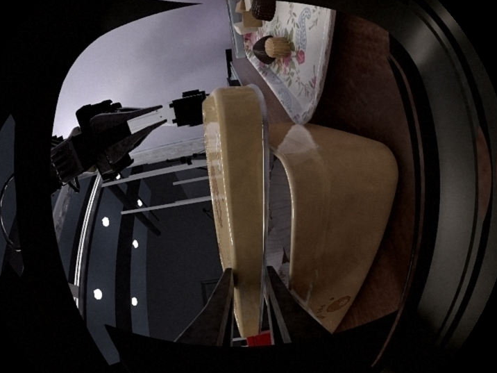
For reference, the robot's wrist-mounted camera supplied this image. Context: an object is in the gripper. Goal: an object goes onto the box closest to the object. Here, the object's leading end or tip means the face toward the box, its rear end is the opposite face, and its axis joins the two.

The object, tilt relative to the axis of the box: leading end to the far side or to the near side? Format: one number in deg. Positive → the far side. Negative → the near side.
8
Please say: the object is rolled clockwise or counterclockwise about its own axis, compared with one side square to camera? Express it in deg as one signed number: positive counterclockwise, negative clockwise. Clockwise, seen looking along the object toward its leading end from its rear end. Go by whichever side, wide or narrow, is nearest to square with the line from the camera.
-36
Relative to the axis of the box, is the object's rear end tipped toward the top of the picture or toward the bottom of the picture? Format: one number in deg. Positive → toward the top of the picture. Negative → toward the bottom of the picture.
-1
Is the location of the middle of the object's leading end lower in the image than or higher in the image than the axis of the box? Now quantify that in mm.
higher, 30.7 mm
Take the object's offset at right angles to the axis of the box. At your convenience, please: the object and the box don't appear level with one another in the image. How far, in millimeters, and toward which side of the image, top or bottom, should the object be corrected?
Toward the bottom, 30.7 mm
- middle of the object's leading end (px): [239, 224]
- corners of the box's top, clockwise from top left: [240, 125], [292, 164], [280, 356], [259, 275]
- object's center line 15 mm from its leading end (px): [221, 227]
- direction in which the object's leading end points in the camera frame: [0.97, -0.14, 0.19]
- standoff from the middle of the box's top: 15.1 mm
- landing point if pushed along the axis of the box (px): [258, 220]
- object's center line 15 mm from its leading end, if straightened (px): [221, 227]
